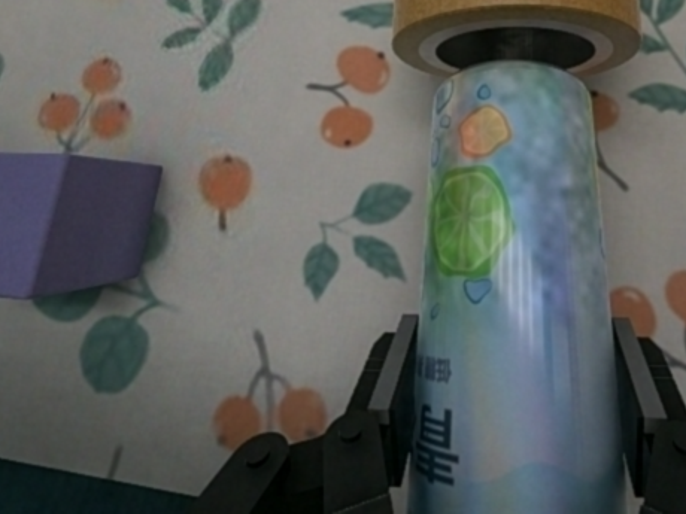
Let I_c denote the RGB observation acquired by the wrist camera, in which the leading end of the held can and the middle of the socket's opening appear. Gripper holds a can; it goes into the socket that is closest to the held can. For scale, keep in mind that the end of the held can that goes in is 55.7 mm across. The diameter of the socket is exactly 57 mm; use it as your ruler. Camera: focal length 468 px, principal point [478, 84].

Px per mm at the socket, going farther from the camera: 0.8
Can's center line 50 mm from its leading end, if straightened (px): [512, 234]
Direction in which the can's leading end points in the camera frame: [0.02, -0.90, 0.43]
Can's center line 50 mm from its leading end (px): [512, 233]
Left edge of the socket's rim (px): [436, 55]
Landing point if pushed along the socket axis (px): [511, 58]
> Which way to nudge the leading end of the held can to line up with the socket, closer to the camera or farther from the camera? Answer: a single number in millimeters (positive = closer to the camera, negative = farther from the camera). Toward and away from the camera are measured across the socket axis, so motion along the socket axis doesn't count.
+4.5
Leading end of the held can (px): [511, 90]
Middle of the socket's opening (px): [514, 55]
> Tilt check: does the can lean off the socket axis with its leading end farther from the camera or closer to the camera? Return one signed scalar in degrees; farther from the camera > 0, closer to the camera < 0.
+12
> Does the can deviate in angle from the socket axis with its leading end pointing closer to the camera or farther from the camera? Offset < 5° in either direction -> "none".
Farther
